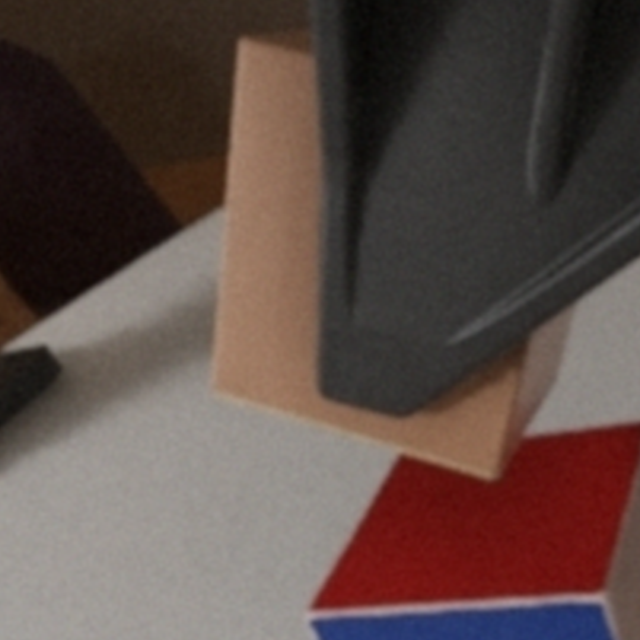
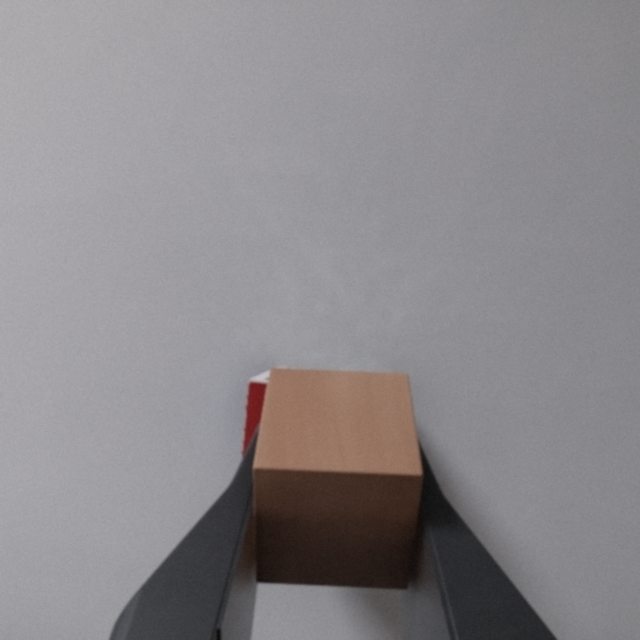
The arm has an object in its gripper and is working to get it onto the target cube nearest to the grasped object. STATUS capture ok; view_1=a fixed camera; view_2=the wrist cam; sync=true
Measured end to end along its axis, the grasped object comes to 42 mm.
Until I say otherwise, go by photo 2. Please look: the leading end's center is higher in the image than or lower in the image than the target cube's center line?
Higher

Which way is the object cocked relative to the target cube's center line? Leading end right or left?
Left

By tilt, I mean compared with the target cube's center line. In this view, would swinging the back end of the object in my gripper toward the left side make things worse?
No

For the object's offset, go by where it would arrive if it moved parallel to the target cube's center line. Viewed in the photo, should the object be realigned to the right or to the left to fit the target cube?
Left

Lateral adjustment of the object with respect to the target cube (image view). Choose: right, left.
Left

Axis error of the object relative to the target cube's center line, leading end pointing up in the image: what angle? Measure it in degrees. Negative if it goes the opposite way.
+27

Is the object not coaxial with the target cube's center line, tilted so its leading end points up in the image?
Yes

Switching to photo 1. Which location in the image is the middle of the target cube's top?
(485, 511)

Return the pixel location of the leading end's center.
(398, 393)

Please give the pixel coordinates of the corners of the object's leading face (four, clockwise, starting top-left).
(208, 399), (320, 320), (559, 388), (499, 487)

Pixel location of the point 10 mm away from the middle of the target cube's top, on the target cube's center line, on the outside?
(464, 447)

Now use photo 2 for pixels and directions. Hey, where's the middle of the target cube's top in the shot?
(302, 449)

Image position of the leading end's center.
(336, 424)

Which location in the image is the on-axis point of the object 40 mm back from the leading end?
(334, 526)

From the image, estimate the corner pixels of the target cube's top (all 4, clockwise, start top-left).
(246, 378), (372, 394), (359, 522), (236, 502)

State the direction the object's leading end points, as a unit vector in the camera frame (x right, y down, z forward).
[0.03, -0.49, 0.87]

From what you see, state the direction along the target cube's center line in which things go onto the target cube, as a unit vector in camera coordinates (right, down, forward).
[0.19, -0.04, 0.98]

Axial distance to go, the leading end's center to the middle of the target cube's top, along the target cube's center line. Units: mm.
13.3 mm

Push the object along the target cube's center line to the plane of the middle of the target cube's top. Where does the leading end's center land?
(343, 416)

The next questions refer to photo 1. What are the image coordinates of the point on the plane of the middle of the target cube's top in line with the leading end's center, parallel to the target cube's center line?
(427, 473)
